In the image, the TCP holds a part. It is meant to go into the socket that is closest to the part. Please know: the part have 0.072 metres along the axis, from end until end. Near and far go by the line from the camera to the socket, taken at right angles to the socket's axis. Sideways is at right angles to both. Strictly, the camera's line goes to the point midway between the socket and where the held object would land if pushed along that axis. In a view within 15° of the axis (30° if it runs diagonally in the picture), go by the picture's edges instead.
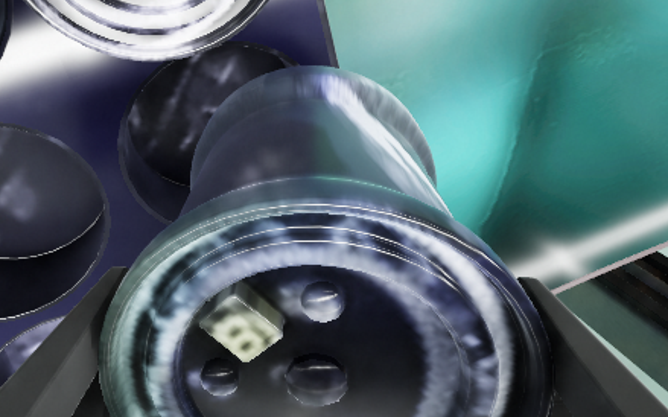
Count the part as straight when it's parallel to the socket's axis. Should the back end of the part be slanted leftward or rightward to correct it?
It should be slanted rightward.
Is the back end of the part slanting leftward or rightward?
It slants leftward.
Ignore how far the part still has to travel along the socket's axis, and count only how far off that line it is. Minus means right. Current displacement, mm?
-18 mm
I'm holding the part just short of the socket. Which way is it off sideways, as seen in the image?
Right.
